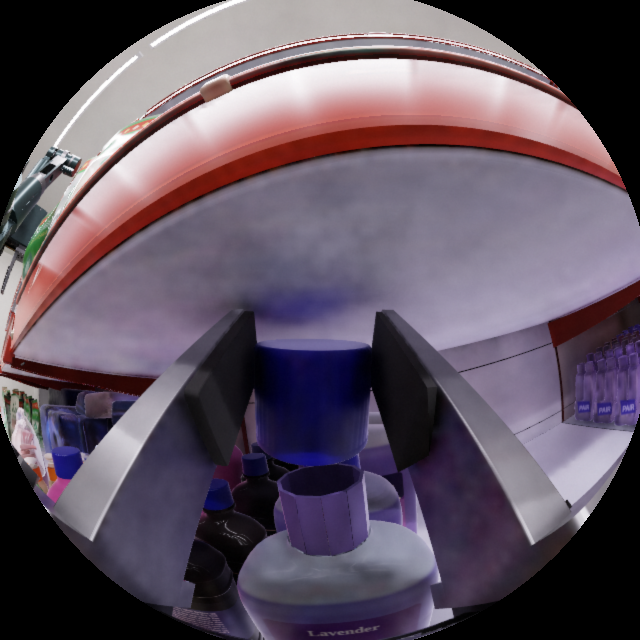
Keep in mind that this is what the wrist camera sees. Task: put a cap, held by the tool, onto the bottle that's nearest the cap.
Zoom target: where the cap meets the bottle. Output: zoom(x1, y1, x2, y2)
zoom(180, 320, 410, 550)
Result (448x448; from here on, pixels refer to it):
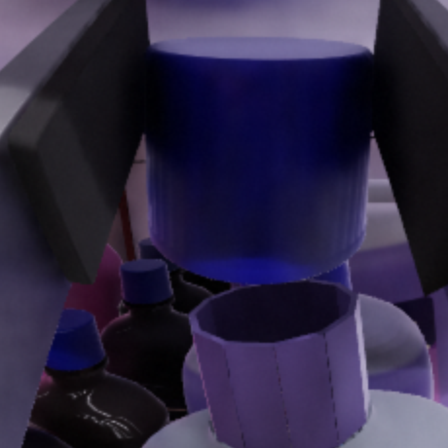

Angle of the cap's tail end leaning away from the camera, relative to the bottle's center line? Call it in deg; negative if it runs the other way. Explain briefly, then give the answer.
If it were straight, the cap would be seen about 77° from end-on
It's seen about 62° from end-on
Its tail end leans 77 - 62 = 15° towards the camera, so its bottom points away from the camera
So: -15

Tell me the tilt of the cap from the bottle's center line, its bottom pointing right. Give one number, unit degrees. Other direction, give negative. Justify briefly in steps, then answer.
Bottom at (257, 223)
30 mm back along its center line: (258, 63)
If it were straight, that would be at (236, 64)
The difference has a component of 21.3 px right
At about 5.66 px/mm, that's 21.3 / 5.66 = 3.8 mm
Its tail end leans asin(3.8 / 30) = 7° that way, so its bottom points left
So: -7

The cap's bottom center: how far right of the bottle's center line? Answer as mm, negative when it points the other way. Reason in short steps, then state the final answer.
Bottom at (257, 223), bottle at (272, 308)
Gap along the axis ≈ 19.0 mm
Pushed straight on, it lands at (270, 315)
Its miss has a component of 2.9 px left
Scale that way ≈ 5.26 px/mm
Offset = 2.9 / 5.26 = 0.6 mm
So: -0.6

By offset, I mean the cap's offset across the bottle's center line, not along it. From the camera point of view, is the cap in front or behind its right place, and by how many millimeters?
In front, 3.2 mm

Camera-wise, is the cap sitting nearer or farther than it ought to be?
nearer

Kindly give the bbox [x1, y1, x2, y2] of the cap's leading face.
[148, 182, 365, 285]

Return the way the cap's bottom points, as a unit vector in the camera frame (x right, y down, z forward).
[-0.02, 1.00, 0.00]

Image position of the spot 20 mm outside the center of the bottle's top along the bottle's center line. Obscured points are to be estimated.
(258, 214)
